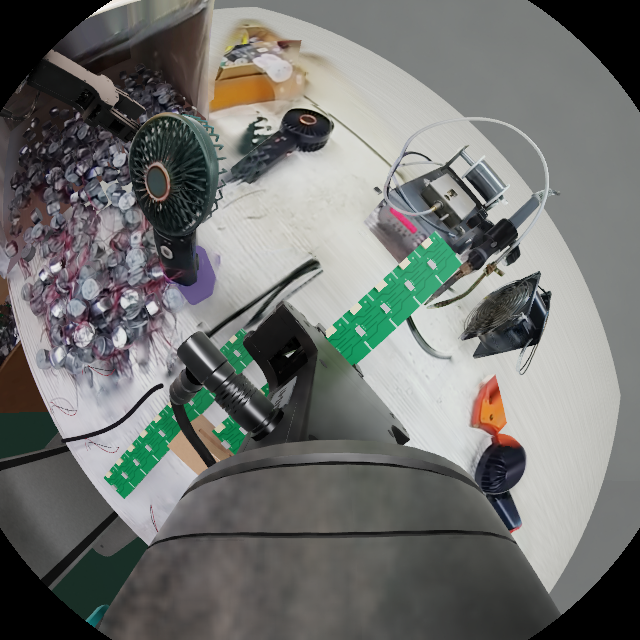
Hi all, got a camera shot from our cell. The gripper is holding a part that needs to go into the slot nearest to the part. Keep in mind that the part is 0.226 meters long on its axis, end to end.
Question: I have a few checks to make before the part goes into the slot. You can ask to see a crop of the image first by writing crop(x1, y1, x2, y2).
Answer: crop(180, 390, 280, 490)
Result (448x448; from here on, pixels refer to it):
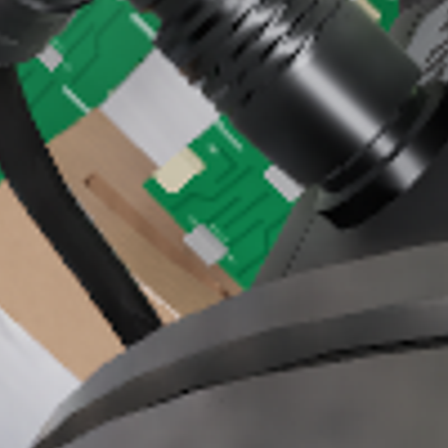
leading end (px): (200, 249)
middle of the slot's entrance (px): (158, 242)
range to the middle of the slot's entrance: 21.9 cm
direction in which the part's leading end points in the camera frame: [-0.74, 0.67, 0.08]
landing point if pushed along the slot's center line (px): (189, 260)
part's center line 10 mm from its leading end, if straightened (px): (234, 214)

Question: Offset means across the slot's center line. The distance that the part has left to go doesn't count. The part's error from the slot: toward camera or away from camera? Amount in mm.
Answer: Away from camera, 3 mm.

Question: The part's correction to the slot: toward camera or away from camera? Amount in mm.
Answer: Toward camera, 3 mm.

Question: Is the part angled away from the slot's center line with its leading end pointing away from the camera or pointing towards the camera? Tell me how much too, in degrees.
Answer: 12° away

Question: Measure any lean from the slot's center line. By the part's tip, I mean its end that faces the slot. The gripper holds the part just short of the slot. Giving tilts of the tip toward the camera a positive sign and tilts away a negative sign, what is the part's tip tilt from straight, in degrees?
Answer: -12°
